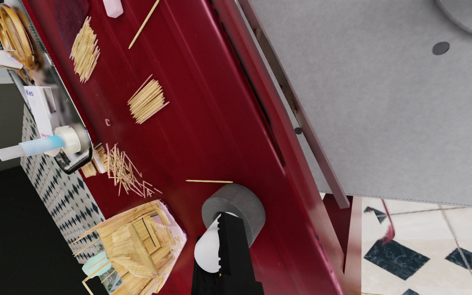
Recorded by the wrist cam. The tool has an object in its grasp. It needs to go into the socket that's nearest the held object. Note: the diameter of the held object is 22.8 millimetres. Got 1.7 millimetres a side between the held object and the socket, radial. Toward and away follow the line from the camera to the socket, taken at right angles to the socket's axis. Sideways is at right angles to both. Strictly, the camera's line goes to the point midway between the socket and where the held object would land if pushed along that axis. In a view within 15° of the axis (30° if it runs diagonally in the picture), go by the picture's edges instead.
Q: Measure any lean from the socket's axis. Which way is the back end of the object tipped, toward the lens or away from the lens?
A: Toward the lens
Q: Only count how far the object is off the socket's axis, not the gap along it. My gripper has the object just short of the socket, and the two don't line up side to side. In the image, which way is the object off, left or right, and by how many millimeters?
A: Right, 3.2 mm
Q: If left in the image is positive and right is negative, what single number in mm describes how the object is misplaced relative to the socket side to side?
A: -3.2 mm
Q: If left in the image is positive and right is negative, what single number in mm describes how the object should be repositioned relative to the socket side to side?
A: +3.2 mm
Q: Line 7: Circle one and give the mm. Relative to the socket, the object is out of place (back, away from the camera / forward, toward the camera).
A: Forward, toward the camera, 16.2 mm
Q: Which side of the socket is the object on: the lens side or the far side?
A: the lens side
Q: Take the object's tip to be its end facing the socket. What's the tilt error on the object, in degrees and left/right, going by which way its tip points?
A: 4° left
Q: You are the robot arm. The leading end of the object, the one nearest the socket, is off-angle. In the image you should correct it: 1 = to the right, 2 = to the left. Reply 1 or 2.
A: 1
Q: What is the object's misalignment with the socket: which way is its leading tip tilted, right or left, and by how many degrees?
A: Left, 4 degrees
